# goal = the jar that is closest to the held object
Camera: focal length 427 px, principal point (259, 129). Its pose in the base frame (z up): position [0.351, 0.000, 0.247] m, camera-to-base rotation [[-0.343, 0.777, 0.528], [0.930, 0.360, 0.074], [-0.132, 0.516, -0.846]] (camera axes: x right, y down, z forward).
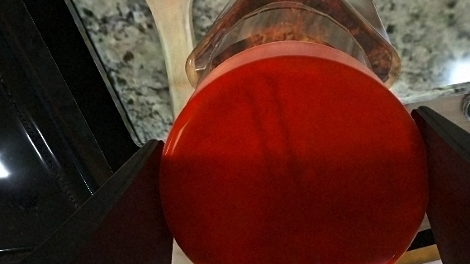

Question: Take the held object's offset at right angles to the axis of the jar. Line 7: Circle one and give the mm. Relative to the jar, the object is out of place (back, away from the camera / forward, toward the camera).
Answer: Back, away from the camera, 1.6 mm
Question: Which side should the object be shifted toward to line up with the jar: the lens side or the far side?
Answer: the lens side
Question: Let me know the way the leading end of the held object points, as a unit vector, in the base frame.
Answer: [0.26, -0.01, -0.97]
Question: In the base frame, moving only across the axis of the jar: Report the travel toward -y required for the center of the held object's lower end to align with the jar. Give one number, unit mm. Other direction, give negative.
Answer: +3.6
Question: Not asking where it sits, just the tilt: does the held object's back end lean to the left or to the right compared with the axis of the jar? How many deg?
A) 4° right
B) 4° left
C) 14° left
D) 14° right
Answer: A
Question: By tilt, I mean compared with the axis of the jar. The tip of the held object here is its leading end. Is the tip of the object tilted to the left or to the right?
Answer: The tip is tilted to the left.
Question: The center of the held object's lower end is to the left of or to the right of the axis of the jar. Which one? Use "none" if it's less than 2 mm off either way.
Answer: Right
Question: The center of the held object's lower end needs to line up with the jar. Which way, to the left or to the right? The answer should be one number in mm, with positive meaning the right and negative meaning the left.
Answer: -3.3
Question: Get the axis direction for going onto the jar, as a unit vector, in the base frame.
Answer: [0.00, 0.00, -1.00]
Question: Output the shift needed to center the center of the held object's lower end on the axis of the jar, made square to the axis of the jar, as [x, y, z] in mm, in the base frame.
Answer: [-0.7, -3.6, 0.0]
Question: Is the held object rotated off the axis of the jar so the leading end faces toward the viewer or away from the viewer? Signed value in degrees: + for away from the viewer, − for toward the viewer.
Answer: +14
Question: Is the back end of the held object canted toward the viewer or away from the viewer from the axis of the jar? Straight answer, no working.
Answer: Toward
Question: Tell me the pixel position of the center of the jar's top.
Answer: (282, 122)
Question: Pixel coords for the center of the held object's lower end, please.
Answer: (289, 156)
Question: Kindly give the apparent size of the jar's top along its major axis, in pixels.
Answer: 187
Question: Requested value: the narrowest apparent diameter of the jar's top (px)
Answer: 160
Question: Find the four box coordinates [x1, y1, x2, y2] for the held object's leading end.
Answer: [177, 41, 405, 254]
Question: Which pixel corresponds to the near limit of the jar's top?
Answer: (294, 32)
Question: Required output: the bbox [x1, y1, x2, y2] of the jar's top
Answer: [191, 31, 377, 194]
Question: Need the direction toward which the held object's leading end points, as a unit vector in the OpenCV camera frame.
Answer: [0.03, -0.30, 0.95]
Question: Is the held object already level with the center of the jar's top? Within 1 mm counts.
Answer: No
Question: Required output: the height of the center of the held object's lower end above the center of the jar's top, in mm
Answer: 13.2
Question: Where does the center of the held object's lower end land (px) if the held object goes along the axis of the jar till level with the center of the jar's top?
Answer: (293, 128)
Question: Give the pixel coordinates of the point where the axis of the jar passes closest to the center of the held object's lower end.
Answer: (277, 148)
